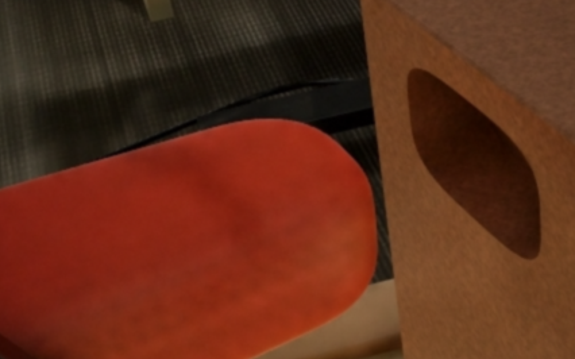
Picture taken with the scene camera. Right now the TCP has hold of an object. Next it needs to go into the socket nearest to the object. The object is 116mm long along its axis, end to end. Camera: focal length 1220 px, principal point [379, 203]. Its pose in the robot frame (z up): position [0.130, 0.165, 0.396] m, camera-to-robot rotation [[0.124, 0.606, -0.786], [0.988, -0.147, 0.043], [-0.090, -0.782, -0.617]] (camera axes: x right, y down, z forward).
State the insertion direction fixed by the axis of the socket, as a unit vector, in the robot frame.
[-0.38, 0.93, 0.00]
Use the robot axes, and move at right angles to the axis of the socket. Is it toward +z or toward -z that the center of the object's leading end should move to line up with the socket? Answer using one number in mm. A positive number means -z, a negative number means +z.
2.7
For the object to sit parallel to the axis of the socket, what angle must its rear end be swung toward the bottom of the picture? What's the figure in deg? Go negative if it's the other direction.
2
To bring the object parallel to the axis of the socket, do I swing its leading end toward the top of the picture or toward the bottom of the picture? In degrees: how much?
Up, 2 degrees
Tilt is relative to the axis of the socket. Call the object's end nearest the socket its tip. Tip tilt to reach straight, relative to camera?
2° toward the camera.
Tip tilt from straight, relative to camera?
2° away from the camera.
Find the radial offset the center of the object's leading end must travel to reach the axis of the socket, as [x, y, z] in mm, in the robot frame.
[0.3, 0.1, -2.7]
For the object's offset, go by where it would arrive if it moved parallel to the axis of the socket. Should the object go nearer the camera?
No
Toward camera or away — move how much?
1.5 mm away from the camera.
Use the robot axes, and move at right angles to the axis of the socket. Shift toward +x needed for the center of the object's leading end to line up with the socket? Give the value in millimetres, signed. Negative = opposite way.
0.3
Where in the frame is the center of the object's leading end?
[356, 190]
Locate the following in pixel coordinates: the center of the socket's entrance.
[470, 161]
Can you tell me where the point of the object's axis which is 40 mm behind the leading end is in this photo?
[80, 289]
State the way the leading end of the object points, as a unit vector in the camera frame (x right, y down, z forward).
[0.88, -0.32, 0.36]
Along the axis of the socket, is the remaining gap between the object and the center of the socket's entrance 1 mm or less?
No
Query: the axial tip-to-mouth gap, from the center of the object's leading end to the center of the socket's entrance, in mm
18.3 mm
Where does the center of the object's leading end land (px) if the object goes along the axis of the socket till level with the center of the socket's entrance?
[467, 144]
